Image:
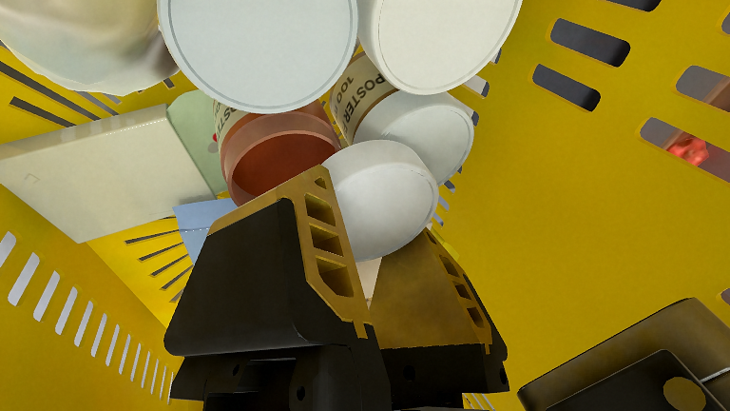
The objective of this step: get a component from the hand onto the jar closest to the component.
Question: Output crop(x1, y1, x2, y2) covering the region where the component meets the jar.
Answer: crop(210, 0, 560, 350)
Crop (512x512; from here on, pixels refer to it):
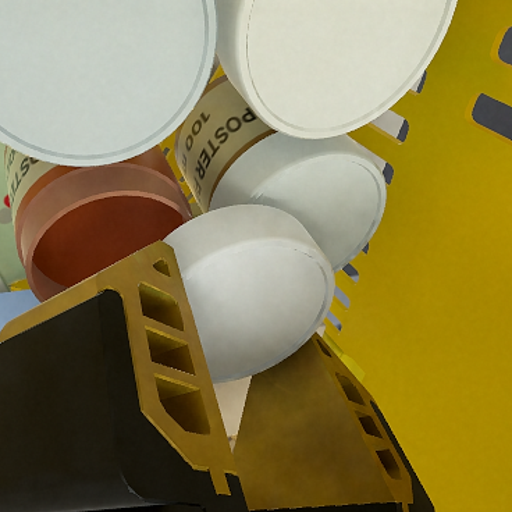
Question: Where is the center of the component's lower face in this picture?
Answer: [226, 284]
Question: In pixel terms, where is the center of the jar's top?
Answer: [118, 264]
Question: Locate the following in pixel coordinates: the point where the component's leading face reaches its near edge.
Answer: [204, 212]
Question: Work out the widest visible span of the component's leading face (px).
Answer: 190 px
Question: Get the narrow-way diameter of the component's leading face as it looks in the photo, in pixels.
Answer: 130 px
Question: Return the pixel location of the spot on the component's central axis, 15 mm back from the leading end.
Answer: [245, 320]
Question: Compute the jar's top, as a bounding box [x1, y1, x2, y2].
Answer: [25, 190, 200, 323]
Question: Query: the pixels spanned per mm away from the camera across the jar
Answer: 2.6
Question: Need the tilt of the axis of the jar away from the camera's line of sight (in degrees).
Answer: 44 degrees
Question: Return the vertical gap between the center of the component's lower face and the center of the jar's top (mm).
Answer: 12 mm
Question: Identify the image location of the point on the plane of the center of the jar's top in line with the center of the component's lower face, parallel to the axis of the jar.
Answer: [213, 258]
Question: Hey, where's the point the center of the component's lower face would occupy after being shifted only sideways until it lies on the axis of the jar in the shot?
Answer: [127, 292]
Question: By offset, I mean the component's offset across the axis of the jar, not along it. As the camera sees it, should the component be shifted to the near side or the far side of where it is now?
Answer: the near side
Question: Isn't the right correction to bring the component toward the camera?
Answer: Yes
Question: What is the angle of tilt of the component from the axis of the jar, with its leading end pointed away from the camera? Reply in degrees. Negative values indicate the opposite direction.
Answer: 3
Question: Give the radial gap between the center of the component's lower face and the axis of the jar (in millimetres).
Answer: 29 mm
